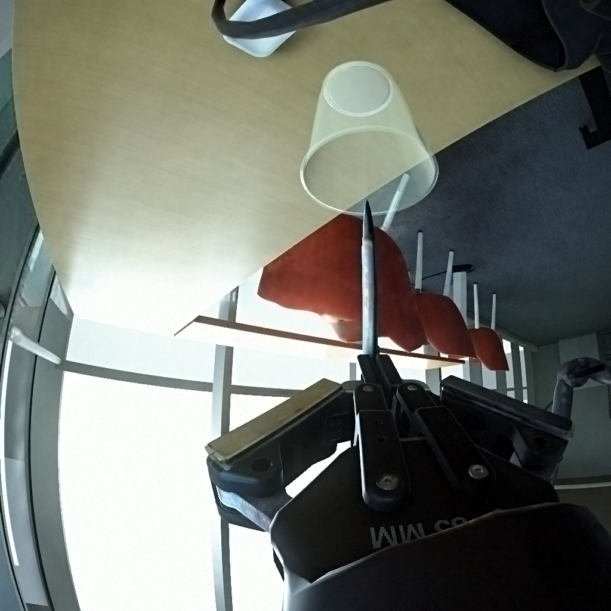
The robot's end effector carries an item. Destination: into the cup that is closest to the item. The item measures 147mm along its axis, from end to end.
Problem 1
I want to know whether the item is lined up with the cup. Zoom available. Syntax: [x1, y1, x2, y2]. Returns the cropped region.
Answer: [180, 50, 430, 300]
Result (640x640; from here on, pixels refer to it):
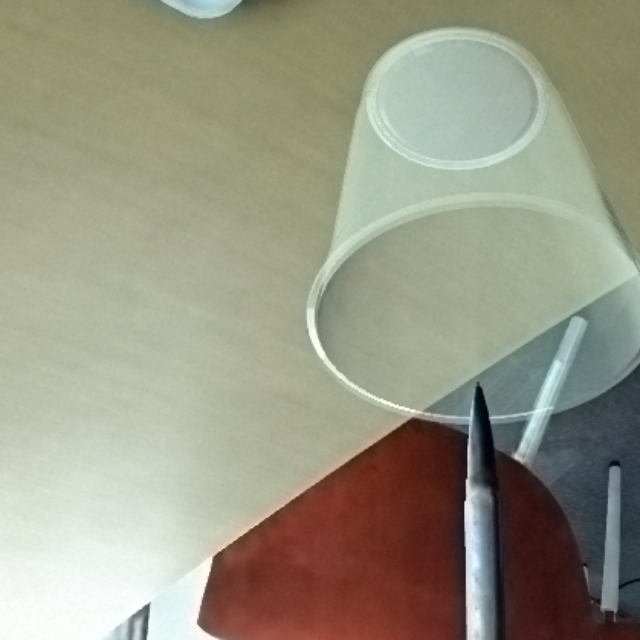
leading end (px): [477, 382]
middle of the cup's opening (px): [486, 328]
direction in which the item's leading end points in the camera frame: [0.02, -0.99, 0.10]
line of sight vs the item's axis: 64.4°
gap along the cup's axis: 22.9 mm
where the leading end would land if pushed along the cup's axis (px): [470, 314]
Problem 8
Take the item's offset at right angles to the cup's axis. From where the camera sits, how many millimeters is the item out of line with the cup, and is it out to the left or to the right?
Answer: 3.6 mm, to the left
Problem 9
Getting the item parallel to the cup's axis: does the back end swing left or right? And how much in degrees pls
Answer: right, 2.7°
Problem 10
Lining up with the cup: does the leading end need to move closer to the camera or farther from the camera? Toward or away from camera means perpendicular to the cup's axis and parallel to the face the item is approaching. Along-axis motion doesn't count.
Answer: farther
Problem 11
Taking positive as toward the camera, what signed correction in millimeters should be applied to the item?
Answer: -6.3 mm
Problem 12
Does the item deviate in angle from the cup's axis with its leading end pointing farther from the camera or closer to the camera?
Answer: closer
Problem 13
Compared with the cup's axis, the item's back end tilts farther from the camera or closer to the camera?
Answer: farther
